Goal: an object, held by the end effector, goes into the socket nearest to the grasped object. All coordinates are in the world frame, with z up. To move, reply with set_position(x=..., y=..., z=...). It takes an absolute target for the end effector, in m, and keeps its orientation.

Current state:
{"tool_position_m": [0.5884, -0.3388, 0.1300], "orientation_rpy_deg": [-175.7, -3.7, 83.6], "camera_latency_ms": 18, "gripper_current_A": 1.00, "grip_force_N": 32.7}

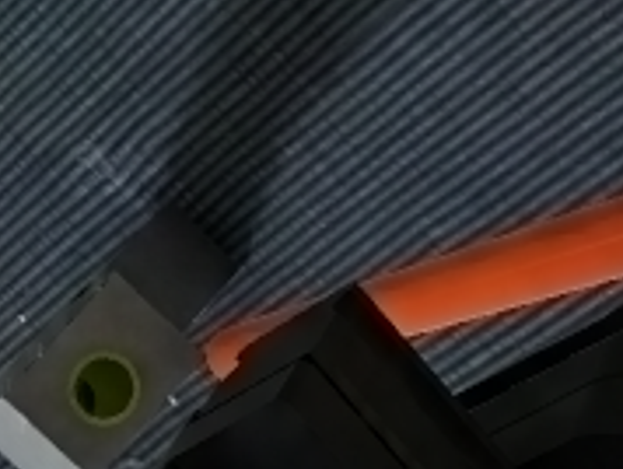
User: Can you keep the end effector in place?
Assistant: set_position(x=0.5884, y=-0.3388, z=0.1300)
